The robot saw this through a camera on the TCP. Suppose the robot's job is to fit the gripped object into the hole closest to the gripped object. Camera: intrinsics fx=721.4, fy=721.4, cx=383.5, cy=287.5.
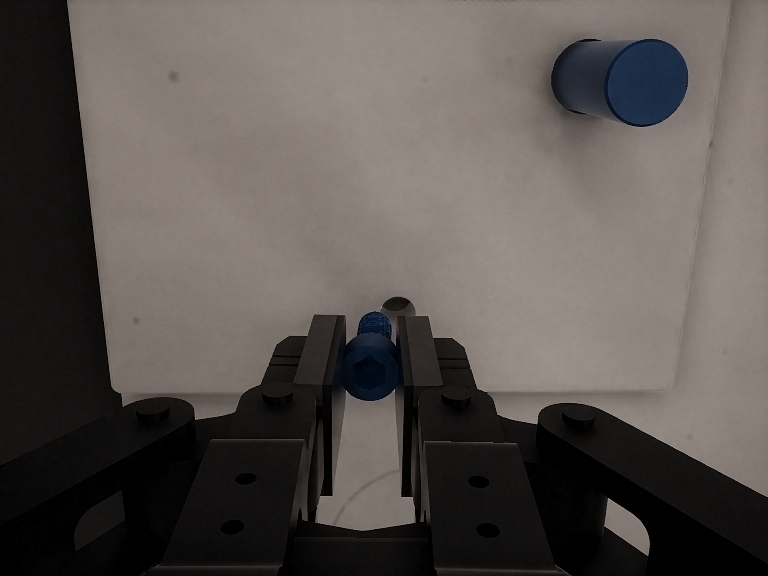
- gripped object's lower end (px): (375,327)
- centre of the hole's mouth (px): (397,313)
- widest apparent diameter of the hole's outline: 35 px
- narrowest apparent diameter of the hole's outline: 33 px
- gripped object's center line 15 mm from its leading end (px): (372,350)
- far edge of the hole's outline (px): (399,329)
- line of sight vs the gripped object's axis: 20 degrees
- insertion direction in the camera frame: [-0.04, -0.31, 0.95]
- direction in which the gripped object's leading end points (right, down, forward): [0.03, -0.29, 0.96]
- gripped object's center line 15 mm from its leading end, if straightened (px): (376,351)
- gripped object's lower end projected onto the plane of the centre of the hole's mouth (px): (374,313)

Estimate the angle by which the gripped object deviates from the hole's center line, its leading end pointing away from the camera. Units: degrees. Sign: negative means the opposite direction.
1

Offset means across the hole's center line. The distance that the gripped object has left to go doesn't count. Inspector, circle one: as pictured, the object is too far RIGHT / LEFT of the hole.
Left

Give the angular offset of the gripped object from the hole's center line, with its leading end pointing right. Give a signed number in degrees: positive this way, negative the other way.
4

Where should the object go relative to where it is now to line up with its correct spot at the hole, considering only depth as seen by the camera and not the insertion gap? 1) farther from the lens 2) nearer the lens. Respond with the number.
1
